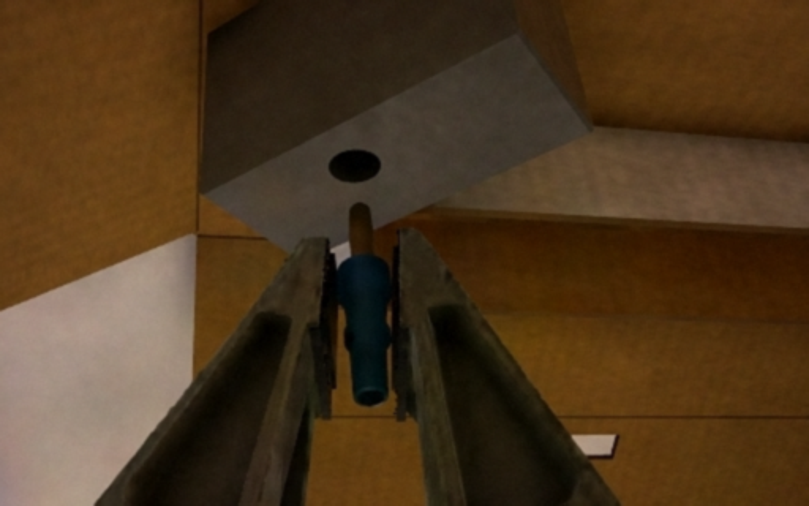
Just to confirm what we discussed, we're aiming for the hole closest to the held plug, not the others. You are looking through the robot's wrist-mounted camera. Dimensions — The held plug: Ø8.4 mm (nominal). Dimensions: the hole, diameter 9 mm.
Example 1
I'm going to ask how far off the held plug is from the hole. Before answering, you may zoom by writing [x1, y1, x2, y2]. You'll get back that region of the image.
[190, 80, 490, 380]
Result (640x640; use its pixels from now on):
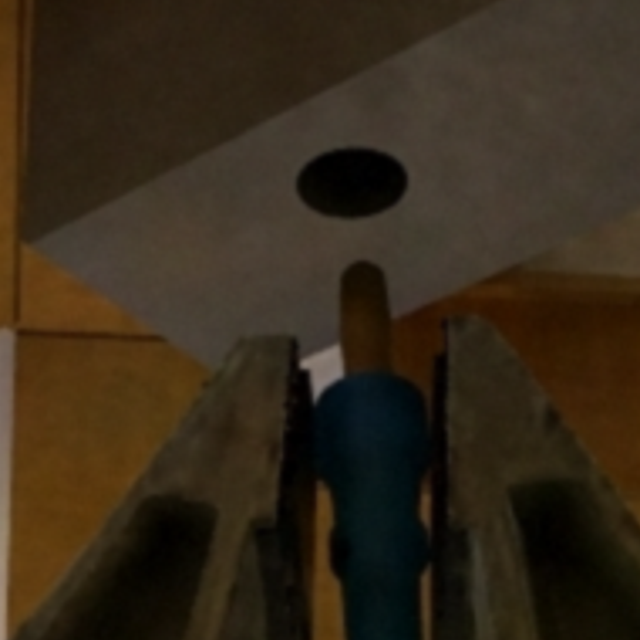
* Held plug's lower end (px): (362, 268)
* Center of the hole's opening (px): (352, 184)
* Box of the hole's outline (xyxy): [296, 147, 407, 218]
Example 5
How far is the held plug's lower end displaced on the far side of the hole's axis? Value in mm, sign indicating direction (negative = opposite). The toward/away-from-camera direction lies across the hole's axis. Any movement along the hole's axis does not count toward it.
+1.8
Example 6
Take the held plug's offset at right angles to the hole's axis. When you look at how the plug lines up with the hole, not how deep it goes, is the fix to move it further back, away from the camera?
No
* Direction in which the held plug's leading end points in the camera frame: [-0.08, -0.72, 0.69]
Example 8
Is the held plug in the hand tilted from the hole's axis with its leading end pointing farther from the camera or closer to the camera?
Farther
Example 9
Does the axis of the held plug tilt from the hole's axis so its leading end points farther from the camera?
Yes
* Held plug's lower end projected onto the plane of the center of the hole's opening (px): (357, 197)
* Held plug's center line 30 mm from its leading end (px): (380, 570)
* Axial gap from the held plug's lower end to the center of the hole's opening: 7.2 mm
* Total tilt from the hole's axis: 10 degrees
